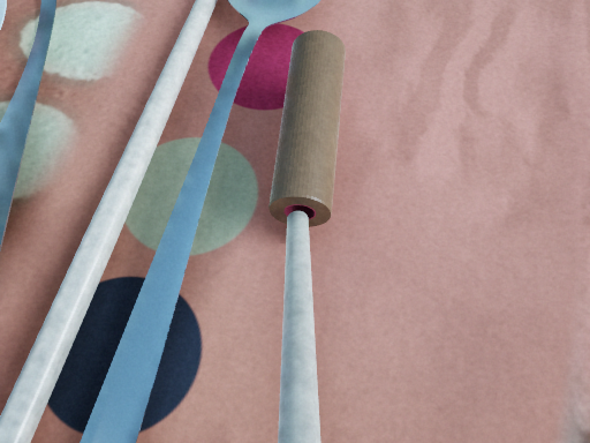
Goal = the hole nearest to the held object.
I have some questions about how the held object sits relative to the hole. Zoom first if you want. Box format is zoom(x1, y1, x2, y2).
zoom(220, 190, 390, 360)
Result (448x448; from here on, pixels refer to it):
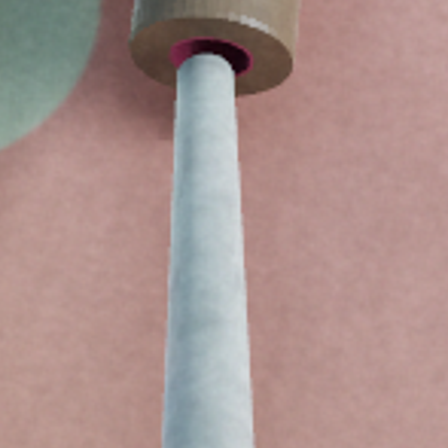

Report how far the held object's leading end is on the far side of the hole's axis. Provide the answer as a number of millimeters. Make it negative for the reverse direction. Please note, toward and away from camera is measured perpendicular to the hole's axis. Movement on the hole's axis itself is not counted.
-2.0

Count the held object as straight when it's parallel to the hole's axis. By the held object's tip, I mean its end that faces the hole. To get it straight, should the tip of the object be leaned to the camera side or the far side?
Lean it 29° to the camera side.

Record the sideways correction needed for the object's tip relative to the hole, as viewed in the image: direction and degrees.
Right, 4°

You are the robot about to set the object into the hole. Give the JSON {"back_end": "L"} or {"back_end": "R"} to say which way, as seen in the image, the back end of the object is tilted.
{"back_end": "R"}

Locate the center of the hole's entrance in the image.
(211, 58)

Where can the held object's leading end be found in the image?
(205, 71)

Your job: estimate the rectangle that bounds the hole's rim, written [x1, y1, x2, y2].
[173, 39, 249, 77]

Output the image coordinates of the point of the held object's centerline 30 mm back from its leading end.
(207, 320)

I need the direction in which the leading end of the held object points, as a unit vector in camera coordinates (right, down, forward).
[0.00, -0.55, 0.83]

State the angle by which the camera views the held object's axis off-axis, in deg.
33°

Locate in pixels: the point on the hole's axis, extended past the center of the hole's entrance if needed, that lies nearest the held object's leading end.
(208, 82)

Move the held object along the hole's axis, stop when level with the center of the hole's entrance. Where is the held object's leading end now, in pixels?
(208, 46)

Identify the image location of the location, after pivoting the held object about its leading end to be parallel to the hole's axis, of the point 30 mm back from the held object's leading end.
(163, 429)
